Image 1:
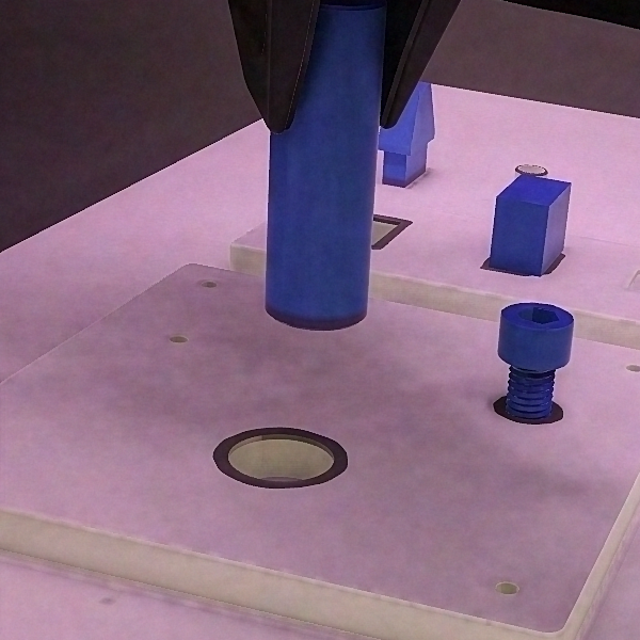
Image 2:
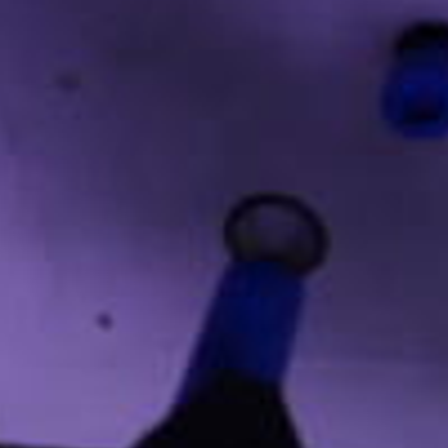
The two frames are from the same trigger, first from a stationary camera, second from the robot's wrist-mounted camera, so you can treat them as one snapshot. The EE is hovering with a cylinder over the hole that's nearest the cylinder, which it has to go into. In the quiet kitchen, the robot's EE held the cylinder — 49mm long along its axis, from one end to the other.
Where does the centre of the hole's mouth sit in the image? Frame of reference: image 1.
(281, 457)

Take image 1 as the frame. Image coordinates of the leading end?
(316, 311)

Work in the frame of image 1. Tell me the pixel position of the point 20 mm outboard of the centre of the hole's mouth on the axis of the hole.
(284, 344)

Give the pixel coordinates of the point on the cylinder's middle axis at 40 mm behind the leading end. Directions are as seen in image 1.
(328, 59)

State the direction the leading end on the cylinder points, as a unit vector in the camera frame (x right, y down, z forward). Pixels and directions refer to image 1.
[-0.12, 0.87, 0.47]

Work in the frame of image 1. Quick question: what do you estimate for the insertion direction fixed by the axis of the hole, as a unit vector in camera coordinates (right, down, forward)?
[-0.10, 0.89, 0.45]

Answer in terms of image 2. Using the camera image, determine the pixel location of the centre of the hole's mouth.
(275, 239)

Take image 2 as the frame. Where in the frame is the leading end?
(262, 290)

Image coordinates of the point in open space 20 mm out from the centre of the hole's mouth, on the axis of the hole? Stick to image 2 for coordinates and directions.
(254, 296)

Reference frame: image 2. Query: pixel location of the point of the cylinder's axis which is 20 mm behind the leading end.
(239, 362)

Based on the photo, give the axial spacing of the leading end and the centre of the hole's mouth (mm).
24.4 mm

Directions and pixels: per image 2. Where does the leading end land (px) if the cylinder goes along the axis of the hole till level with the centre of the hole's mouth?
(287, 219)

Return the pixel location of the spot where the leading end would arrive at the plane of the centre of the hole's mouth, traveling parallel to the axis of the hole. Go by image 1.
(310, 449)

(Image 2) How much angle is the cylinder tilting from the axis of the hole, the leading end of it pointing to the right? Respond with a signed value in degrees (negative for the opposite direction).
-1.4

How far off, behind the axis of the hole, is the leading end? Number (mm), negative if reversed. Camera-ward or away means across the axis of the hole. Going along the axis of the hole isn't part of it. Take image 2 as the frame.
-5.8

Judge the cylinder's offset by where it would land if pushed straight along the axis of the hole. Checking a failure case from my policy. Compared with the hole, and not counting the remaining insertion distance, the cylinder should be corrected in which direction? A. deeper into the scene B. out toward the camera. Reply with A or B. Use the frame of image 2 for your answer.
A

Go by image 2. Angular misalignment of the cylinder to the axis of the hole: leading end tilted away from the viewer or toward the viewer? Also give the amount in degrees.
toward, 0.6°

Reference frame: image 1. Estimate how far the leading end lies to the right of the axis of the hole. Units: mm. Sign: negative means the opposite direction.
4.7

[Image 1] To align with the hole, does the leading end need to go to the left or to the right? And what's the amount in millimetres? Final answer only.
left, 4.7 mm

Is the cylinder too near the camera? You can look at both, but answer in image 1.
No

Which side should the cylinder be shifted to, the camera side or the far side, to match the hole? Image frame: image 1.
The camera side, 3.4 mm.
